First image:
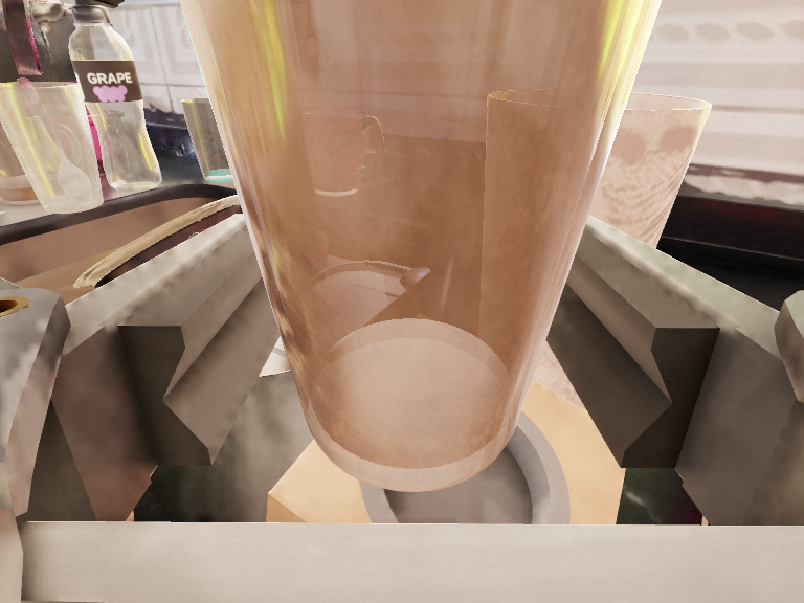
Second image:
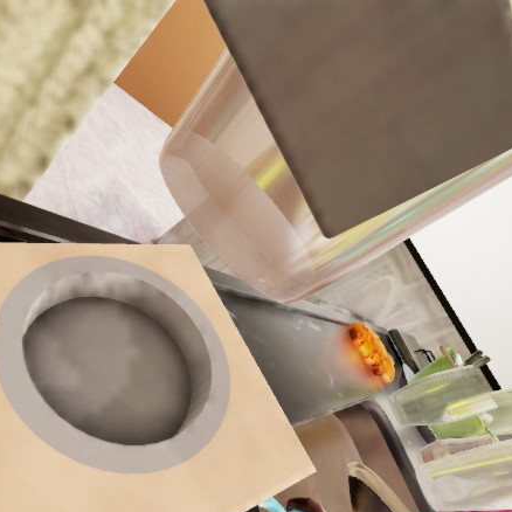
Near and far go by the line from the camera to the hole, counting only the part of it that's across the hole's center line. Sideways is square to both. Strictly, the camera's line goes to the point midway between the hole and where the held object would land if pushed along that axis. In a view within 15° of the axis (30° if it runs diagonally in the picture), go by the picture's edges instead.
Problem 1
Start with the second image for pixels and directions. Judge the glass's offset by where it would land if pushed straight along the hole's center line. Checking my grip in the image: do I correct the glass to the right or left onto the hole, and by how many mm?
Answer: Left, 4.2 mm
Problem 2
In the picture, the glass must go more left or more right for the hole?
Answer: More left
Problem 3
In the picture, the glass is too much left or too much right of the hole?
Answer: Too much right
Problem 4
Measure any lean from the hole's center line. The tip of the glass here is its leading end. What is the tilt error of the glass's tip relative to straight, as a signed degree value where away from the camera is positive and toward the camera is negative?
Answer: -12°
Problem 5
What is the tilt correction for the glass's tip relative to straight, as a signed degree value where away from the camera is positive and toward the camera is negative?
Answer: +12°
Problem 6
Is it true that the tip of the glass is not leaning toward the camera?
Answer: No
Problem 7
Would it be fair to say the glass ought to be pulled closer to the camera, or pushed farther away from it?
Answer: pulled
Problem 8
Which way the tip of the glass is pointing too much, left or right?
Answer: It points too much to the left.
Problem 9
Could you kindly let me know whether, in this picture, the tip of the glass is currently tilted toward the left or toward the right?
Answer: The tip is tilted toward the left.
